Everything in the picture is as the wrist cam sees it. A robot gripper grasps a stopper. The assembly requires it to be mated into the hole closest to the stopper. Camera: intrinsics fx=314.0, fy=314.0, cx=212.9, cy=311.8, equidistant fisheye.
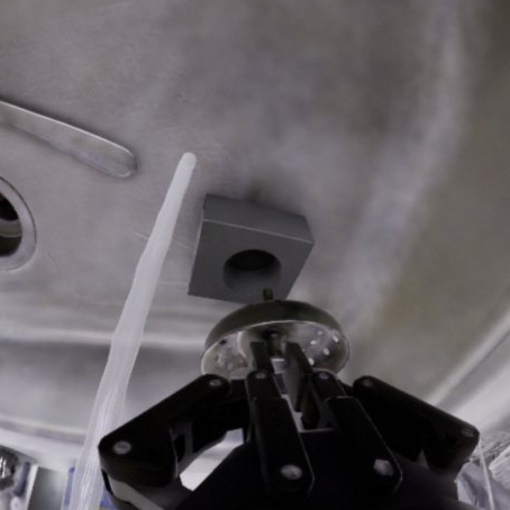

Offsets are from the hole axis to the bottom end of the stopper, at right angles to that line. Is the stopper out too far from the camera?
No

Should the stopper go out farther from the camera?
Yes

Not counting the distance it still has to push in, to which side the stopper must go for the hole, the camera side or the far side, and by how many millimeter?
To the far side, 6 mm.

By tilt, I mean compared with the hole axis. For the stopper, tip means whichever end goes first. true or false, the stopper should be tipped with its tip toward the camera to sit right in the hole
false

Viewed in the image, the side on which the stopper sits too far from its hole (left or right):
Right

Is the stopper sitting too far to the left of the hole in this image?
No
